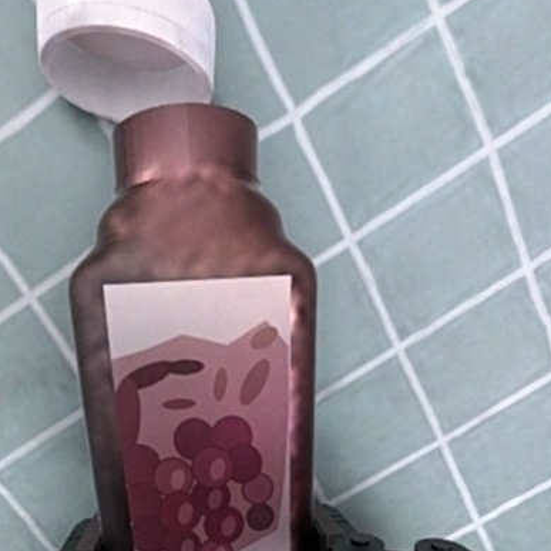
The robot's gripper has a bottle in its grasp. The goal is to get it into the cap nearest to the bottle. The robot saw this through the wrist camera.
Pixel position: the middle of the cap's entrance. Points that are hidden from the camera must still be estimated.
(129, 84)
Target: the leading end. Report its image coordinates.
(185, 141)
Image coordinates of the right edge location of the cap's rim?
(204, 97)
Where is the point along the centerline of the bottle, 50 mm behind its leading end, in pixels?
(198, 352)
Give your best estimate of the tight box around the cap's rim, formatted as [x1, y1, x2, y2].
[48, 31, 204, 122]
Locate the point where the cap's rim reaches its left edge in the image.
(49, 71)
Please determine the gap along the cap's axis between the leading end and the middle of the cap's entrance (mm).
11 mm
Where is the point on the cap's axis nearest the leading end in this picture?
(128, 139)
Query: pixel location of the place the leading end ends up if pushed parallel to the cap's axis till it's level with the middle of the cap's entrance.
(187, 86)
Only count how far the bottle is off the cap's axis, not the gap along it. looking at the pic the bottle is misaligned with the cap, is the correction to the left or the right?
to the left
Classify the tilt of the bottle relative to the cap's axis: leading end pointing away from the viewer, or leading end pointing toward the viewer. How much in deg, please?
Away, 1°
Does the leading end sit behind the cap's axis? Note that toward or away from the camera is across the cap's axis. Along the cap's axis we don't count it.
No
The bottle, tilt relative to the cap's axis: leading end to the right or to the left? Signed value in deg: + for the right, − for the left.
-7
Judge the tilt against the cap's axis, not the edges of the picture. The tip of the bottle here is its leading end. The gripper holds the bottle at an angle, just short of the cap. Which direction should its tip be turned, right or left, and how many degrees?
Right, 7 degrees
